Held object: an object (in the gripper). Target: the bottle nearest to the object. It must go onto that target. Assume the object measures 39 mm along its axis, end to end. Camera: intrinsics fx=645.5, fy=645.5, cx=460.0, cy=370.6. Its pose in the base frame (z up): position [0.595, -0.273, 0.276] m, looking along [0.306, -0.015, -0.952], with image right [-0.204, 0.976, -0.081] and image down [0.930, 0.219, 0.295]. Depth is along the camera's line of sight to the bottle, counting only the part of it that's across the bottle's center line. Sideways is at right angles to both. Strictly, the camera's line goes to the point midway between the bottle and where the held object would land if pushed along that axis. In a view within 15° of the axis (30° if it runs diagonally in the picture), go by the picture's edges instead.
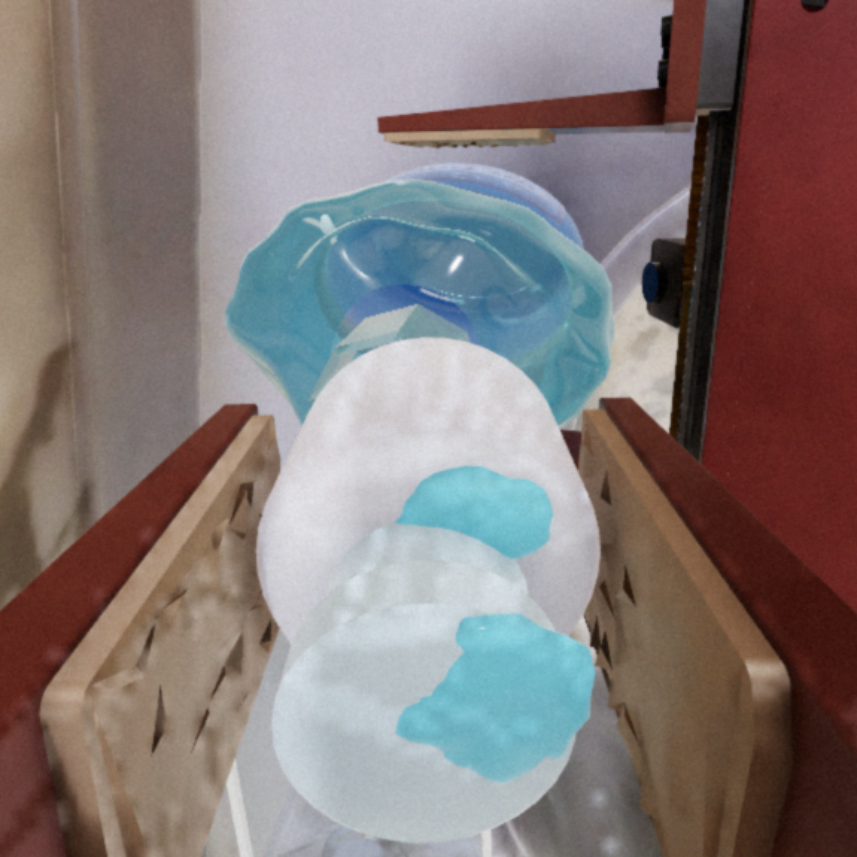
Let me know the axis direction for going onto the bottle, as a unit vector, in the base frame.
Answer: [0.00, 0.00, -1.00]
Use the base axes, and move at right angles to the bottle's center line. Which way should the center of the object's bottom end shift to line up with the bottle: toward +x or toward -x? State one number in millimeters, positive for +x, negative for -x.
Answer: 4
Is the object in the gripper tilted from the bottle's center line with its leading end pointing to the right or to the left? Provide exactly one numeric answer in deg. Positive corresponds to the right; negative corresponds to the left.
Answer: -7
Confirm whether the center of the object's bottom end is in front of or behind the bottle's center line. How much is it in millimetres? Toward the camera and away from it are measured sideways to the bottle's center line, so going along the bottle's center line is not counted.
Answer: 5 mm in front
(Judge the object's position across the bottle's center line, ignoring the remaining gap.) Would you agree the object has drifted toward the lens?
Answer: Yes
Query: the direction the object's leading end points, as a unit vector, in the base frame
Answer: [0.01, -0.12, -0.99]
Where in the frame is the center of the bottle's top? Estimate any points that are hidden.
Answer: x=390, y=412
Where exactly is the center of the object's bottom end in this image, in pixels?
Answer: x=431, y=463
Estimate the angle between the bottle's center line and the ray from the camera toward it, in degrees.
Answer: 24
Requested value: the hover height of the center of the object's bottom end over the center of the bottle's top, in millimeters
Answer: 21
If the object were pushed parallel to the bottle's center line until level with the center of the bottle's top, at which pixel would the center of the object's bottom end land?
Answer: x=448, y=403
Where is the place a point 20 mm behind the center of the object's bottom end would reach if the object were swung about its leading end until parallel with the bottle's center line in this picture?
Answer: x=403, y=560
